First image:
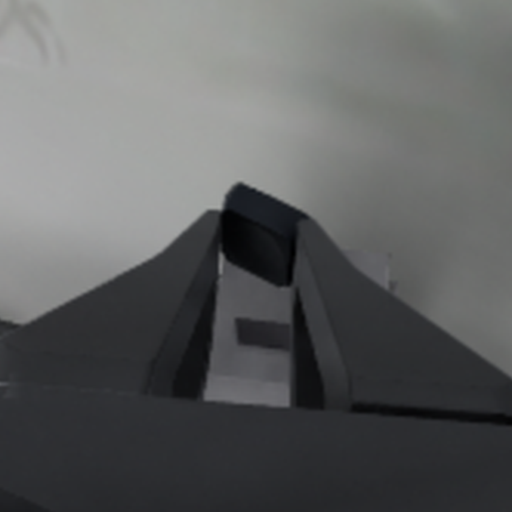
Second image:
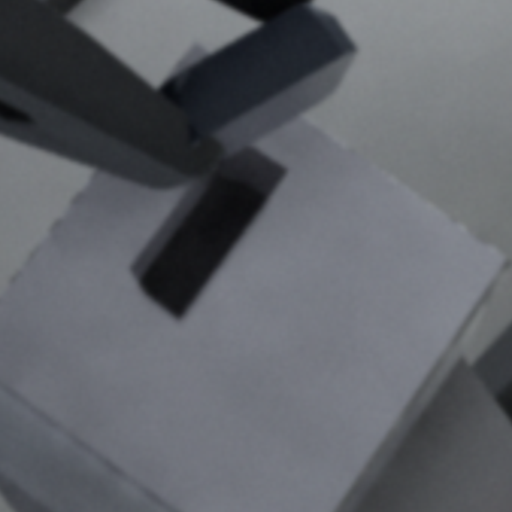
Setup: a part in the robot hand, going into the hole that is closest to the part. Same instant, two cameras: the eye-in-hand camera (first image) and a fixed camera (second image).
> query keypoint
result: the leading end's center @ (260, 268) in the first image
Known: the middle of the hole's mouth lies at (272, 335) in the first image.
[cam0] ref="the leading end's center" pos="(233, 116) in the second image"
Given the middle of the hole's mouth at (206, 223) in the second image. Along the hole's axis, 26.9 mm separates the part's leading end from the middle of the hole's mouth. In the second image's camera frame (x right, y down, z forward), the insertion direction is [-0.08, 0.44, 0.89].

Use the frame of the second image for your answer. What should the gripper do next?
Swing the part's rear end 3 degrees to the left and 6 degrees away from the viewer, pivoting on its leading end. Twist it 23 degrees anticlockwise, as seen from its rear end. Shift the part 1.8 mm toward the viewer. Then guide it straight in.
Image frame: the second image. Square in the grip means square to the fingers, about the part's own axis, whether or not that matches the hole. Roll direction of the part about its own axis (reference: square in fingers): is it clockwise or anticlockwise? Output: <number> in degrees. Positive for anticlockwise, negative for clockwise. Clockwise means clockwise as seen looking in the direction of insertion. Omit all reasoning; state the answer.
-29
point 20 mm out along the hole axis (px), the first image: (270, 286)
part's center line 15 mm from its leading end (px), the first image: (263, 219)
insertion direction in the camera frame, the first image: [0.08, 0.61, 0.79]
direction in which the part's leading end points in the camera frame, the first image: [-0.01, 0.66, 0.75]
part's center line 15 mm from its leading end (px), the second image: (250, 76)
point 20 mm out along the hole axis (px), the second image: (220, 158)
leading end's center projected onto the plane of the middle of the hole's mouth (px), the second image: (213, 207)
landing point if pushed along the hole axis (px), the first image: (264, 335)
